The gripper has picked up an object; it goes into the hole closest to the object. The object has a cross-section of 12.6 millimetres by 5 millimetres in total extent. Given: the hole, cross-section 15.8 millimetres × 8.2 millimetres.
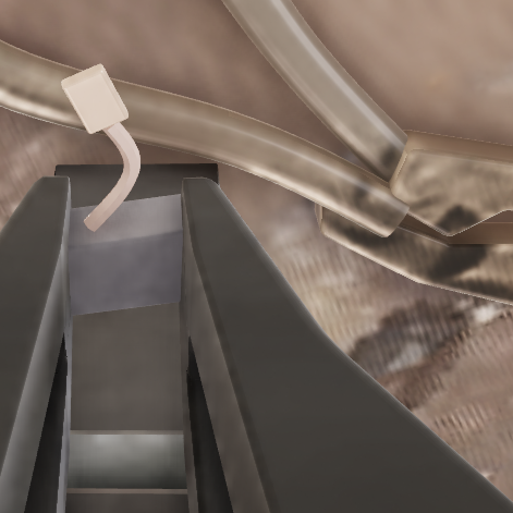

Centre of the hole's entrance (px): (133, 460)
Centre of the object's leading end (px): (125, 290)
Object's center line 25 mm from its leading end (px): (117, 99)
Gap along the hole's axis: 2.10 cm
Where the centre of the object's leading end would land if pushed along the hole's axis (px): (130, 462)
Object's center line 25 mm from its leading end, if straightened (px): (118, 58)
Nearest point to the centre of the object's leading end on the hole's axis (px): (128, 289)

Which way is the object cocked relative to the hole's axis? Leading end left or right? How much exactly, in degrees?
0°

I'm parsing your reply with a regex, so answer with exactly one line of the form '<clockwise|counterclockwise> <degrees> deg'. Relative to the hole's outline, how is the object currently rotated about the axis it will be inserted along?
counterclockwise 10 deg

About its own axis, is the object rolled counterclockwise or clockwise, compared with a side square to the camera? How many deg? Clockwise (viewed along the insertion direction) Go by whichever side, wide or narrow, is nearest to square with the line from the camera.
Counterclockwise, 7°

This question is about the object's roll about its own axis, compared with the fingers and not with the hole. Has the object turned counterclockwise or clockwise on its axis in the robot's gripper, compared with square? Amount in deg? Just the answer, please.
Counterclockwise, 9°

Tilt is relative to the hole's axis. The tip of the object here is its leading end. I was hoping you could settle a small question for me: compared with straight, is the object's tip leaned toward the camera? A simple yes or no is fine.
No

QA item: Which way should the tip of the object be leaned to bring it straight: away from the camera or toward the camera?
The tip should be leaned 17° toward the camera.

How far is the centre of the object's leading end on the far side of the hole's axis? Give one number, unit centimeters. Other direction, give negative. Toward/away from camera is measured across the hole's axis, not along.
-0.03
